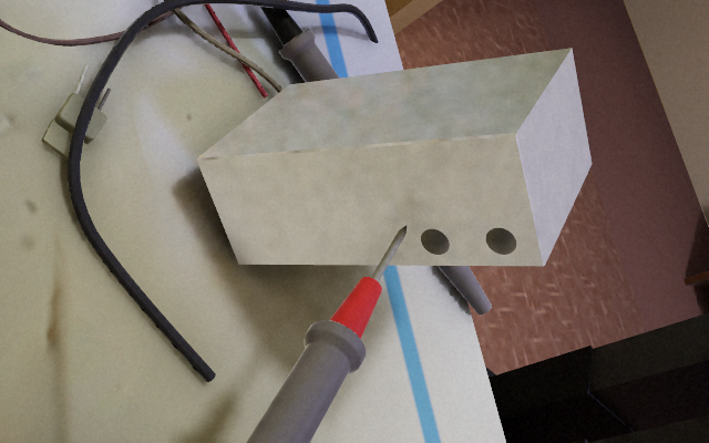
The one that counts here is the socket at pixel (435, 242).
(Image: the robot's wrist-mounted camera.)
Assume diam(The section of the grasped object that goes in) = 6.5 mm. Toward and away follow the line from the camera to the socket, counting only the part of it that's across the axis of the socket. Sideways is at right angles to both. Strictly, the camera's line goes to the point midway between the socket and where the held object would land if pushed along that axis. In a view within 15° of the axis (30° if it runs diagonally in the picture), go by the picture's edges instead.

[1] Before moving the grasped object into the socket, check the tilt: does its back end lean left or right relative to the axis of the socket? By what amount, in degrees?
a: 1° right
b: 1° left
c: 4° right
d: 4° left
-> c
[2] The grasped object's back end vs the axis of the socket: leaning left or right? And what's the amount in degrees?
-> right, 4°
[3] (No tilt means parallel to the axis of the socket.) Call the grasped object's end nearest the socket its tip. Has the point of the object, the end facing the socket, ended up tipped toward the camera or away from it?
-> Toward the camera
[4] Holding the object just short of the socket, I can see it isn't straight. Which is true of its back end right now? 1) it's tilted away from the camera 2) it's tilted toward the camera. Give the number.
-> 1
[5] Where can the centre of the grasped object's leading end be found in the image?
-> [406, 224]
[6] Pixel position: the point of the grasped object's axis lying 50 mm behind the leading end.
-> [316, 376]
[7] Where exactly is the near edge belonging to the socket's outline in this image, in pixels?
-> [442, 232]
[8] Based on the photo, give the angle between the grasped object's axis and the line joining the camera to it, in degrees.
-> 47°
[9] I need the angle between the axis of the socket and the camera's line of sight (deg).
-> 40°
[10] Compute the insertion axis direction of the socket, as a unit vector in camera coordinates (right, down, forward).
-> [0.43, -0.51, 0.74]
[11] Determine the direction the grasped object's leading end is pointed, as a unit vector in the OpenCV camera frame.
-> [0.42, -0.63, 0.66]
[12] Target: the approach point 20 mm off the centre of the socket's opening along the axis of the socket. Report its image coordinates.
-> [403, 288]
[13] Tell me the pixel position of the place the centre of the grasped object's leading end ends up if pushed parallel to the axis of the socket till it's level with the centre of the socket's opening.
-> [407, 224]
